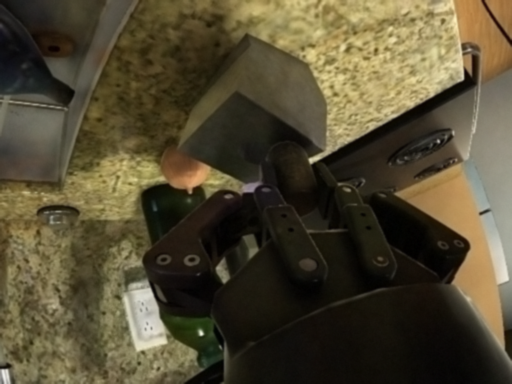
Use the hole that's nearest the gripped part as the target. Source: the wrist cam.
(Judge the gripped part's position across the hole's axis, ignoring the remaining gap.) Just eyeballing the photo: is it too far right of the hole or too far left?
It's too far right.
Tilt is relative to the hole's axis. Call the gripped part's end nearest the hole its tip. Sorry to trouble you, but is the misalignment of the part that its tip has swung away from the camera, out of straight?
Yes
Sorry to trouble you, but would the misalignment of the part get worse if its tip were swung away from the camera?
Yes
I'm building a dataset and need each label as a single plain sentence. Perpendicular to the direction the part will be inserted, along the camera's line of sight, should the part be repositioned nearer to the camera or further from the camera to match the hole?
It should be repositioned further from the camera.
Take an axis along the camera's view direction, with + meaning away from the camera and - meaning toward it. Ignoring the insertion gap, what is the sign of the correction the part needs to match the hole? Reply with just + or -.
+
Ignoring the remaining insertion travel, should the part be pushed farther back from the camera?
Yes.
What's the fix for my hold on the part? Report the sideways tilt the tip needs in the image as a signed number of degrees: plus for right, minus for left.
12°
